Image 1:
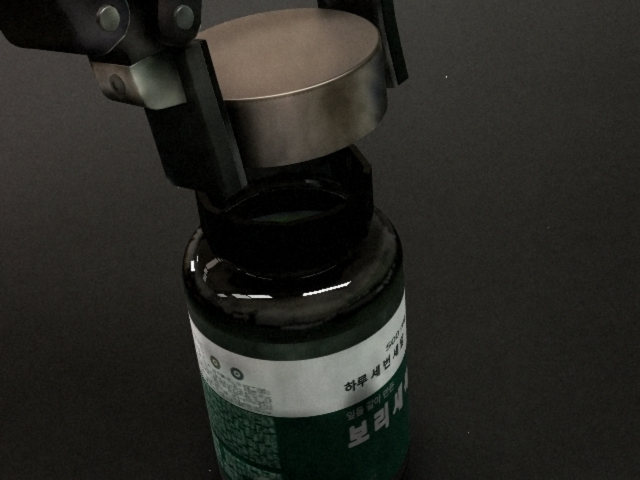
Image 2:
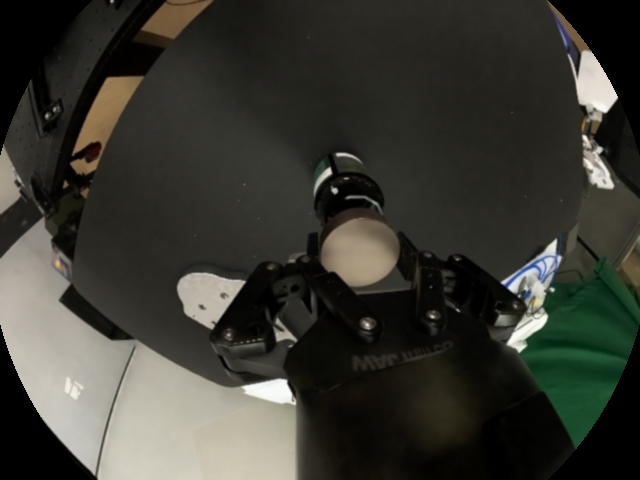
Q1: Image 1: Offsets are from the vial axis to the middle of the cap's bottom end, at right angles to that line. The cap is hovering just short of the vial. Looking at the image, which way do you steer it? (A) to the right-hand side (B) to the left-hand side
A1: B

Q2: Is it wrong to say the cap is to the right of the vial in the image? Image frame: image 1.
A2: No

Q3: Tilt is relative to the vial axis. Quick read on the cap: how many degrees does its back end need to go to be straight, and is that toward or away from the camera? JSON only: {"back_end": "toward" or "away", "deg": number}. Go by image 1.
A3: {"back_end": "toward", "deg": 3}

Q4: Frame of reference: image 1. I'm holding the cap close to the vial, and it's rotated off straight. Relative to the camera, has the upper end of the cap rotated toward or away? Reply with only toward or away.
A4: away

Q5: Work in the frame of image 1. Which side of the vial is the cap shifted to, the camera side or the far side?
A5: The camera side, 3.9 mm.

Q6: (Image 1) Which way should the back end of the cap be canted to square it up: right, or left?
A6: It should be canted right.

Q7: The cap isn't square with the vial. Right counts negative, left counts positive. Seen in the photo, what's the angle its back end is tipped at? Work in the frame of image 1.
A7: 4°
